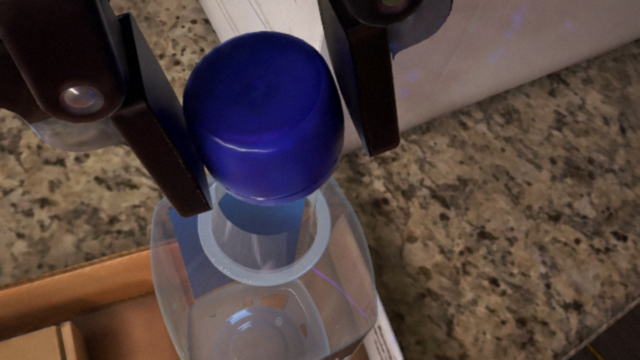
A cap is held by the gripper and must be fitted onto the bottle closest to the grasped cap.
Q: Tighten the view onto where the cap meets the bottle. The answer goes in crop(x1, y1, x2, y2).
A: crop(130, 10, 380, 260)
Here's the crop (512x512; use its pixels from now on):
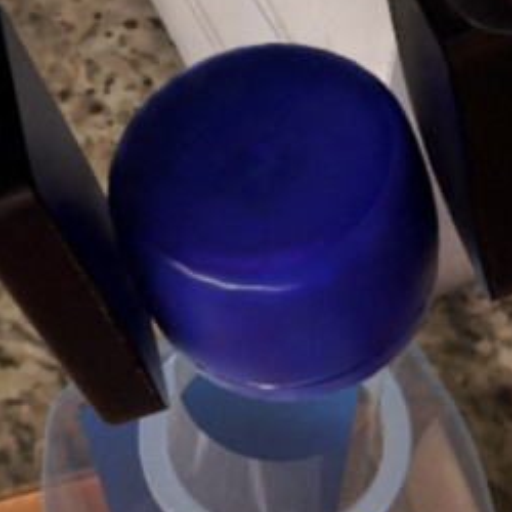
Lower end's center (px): (299, 277)
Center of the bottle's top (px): (280, 364)
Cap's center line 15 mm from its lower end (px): (271, 199)
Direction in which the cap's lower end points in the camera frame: [0.12, 0.46, 0.88]
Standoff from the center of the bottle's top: 6.8 mm
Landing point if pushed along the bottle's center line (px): (297, 308)
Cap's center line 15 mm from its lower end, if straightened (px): (304, 199)
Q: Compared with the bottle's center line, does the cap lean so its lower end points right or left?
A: Right
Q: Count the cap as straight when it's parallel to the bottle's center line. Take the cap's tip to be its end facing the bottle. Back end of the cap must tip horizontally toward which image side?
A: Right
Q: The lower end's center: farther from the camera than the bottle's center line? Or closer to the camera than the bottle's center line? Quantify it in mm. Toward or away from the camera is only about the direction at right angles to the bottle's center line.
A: 7.2 mm farther
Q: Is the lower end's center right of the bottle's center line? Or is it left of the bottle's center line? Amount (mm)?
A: 1.5 mm right
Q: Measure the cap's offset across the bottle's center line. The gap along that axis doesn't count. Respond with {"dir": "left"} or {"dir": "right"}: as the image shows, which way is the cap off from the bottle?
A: {"dir": "right"}
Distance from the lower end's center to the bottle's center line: 7.3 mm
